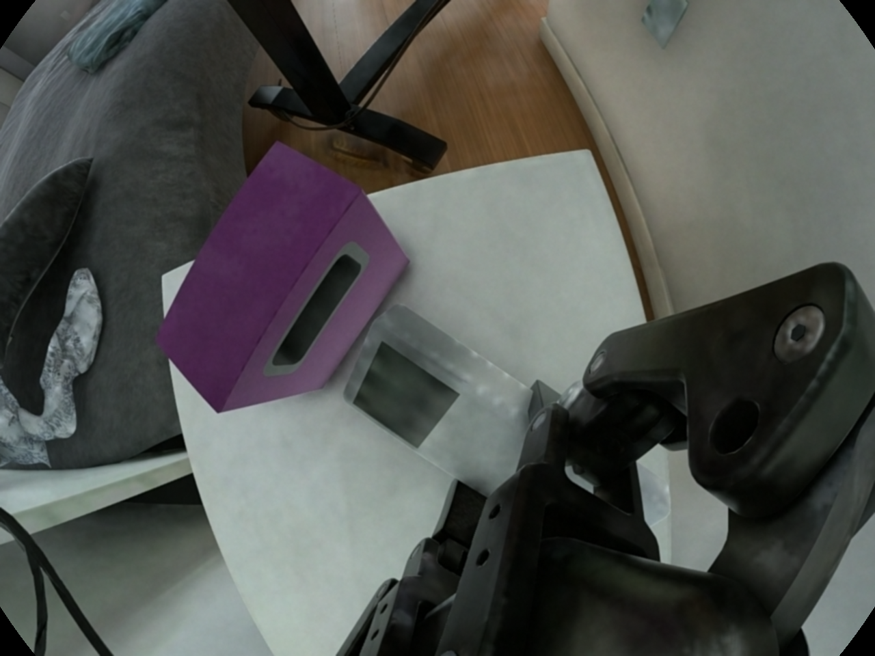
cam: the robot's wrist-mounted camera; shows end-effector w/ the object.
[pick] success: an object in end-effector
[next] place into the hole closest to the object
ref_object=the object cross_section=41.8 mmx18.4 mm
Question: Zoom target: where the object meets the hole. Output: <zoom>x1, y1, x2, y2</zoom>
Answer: <zoom>200, 200, 560, 560</zoom>
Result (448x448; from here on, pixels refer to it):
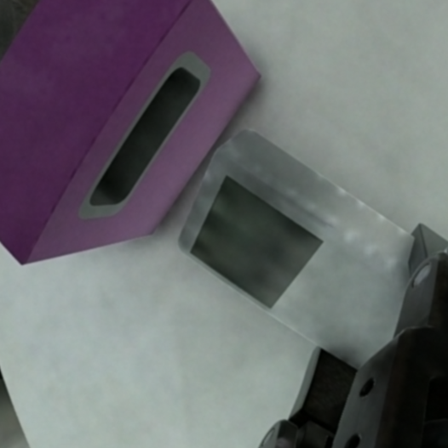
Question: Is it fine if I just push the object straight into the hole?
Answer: No. Turn the object 33° clockwise, as seen from its tail end. Then guide it straight in.
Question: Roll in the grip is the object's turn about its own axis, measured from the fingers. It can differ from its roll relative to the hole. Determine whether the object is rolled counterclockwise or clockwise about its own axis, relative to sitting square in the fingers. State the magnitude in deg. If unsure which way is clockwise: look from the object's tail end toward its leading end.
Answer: Counterclockwise, 20°
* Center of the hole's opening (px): (146, 140)
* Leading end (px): (205, 188)
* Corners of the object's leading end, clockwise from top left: (213, 146), (245, 122), (200, 218), (171, 246)
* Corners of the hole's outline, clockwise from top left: (178, 62), (204, 82), (122, 204), (84, 206)
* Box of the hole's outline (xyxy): [84, 62, 204, 206]
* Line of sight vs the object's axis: 78°
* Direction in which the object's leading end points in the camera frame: [-0.83, -0.56, 0.09]
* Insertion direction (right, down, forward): [-0.81, -0.57, 0.11]
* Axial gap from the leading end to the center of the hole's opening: 23.2 mm
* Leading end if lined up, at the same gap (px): (206, 187)
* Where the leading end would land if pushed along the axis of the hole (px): (145, 141)
